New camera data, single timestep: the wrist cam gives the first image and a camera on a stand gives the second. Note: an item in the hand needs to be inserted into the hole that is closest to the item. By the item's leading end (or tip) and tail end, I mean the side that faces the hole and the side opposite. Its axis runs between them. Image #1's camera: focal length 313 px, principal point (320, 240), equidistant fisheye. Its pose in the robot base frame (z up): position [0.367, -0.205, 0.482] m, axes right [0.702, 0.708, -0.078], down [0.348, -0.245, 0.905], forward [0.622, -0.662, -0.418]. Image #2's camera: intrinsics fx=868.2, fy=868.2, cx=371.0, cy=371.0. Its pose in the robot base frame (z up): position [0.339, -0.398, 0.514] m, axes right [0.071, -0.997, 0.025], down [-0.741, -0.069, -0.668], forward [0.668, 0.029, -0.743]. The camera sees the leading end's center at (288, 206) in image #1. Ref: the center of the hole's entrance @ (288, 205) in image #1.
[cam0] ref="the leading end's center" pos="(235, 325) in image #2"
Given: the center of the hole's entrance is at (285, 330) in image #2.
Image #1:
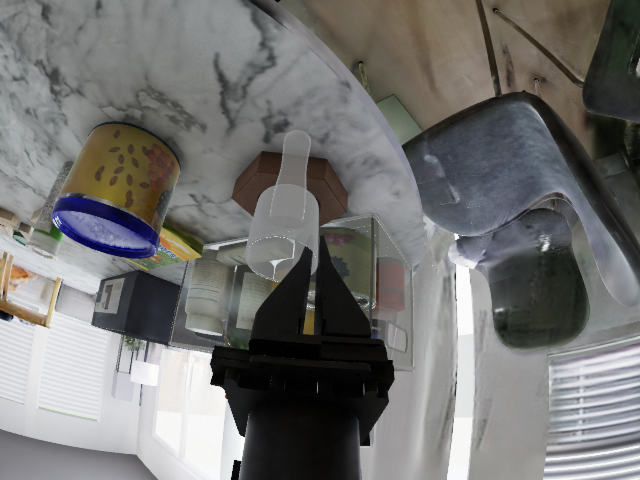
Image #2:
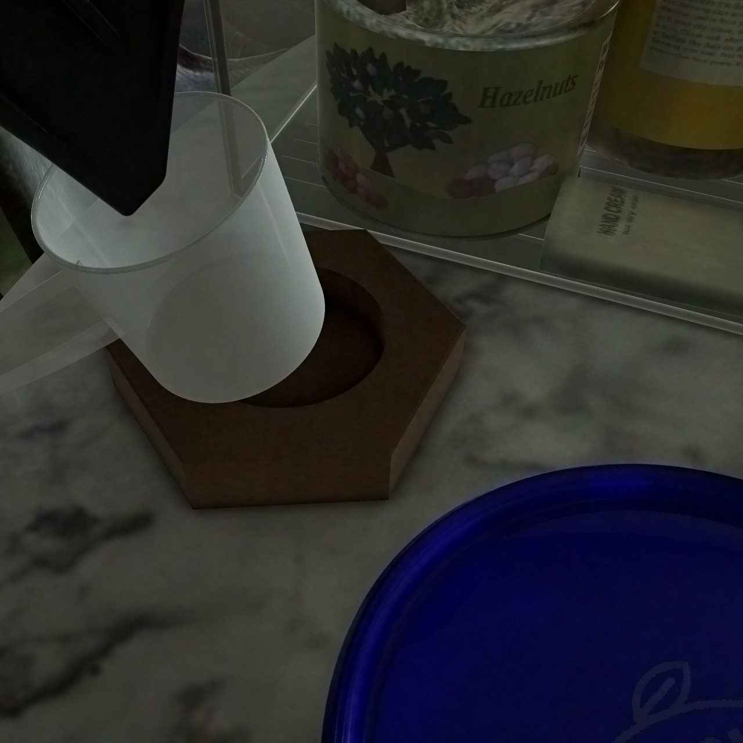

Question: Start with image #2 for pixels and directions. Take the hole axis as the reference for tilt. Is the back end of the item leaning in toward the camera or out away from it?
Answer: toward
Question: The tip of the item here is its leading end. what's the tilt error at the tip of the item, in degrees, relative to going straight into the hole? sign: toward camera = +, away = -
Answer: -6.1°
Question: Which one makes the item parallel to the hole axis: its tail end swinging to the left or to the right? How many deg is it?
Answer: Right, 14.3°
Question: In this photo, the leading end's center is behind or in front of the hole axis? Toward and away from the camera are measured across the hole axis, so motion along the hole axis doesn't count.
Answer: In front
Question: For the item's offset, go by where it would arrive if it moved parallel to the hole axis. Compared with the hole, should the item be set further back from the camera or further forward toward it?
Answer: Further back
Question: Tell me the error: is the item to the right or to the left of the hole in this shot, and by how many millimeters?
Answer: To the left, 11.8 millimeters
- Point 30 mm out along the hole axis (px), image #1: (283, 241)
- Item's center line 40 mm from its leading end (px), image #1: (281, 251)
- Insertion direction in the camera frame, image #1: [0.08, -0.90, 0.42]
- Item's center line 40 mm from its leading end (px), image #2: (167, 205)
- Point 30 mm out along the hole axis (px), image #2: (279, 233)
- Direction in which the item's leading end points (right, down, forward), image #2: [0.21, 0.54, 0.81]
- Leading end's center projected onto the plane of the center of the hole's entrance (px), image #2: (238, 351)
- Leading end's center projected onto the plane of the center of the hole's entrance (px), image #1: (289, 196)
